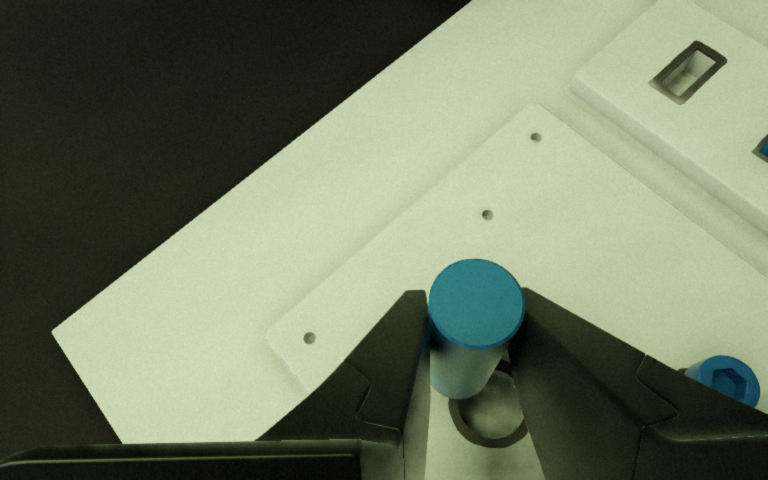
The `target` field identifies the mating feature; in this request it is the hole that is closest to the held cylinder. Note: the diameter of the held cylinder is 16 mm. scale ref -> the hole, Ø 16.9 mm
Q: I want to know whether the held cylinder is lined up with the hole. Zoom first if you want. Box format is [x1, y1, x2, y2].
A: [330, 230, 580, 480]
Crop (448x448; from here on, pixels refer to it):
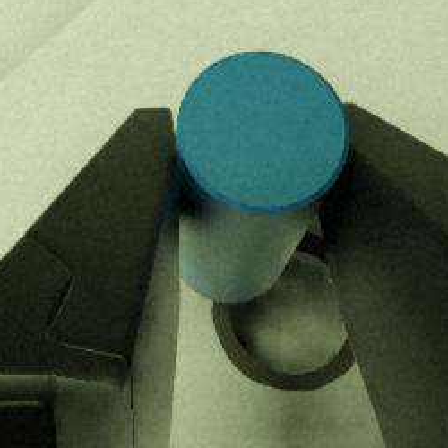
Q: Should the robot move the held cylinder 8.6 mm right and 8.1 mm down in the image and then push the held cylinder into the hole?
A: No. Tilt the held cylinder's back end 3° down in the image, pivoting on its leading end. Then make that move, and guide it straight in.
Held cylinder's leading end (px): (227, 244)
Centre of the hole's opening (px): (289, 309)
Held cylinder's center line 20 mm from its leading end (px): (238, 207)
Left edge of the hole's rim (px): (228, 310)
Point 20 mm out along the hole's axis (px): (306, 293)
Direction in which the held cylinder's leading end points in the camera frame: [0.05, 0.43, 0.90]
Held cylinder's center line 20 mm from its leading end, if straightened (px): (234, 217)
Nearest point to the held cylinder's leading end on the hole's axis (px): (295, 304)
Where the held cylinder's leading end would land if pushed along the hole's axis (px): (225, 252)
